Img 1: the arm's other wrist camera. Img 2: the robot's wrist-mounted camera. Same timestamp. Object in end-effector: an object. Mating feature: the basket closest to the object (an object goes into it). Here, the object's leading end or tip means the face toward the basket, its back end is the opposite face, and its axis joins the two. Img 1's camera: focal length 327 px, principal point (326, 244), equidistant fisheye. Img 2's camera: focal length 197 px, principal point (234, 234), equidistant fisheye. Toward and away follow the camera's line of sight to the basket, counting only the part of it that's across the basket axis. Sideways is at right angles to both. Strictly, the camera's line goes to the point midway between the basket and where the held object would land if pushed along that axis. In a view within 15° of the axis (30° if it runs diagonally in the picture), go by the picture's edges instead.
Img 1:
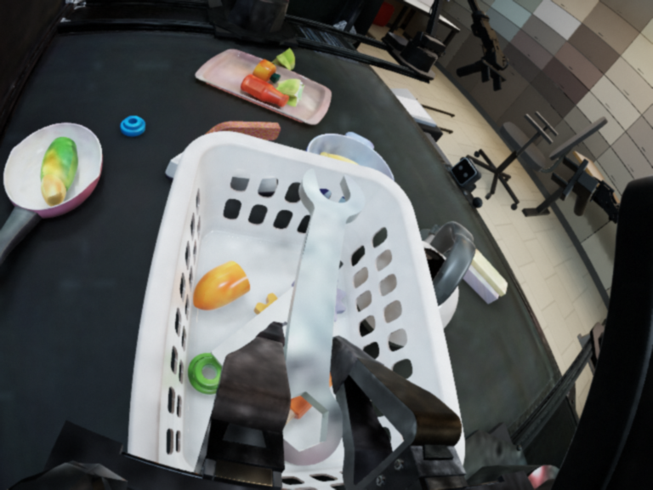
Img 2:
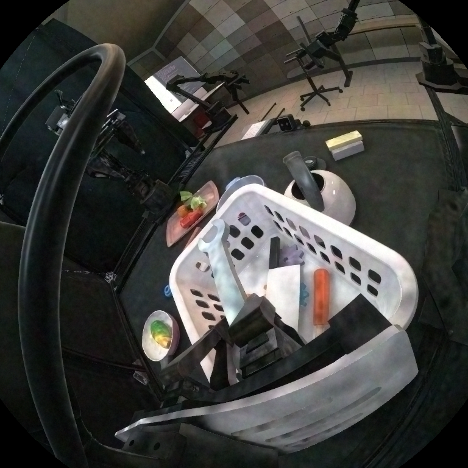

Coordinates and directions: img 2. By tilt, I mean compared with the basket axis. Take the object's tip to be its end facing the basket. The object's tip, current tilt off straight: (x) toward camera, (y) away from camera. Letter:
x
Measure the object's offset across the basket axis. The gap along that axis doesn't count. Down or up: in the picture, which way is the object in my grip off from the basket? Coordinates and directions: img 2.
down
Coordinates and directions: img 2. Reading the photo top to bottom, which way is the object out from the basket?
Toward the bottom
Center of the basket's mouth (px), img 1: (316, 300)
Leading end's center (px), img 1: (320, 287)
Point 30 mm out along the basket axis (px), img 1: (337, 279)
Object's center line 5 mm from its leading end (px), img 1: (323, 283)
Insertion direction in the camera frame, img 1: [-0.40, 0.53, 0.75]
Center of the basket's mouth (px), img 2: (250, 281)
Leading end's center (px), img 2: (233, 280)
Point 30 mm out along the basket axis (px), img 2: (233, 270)
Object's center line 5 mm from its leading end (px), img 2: (229, 279)
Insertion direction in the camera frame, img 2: [0.60, 0.50, 0.62]
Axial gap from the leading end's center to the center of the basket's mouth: 24.0 mm
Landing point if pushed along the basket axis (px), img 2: (247, 288)
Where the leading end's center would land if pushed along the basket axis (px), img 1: (305, 304)
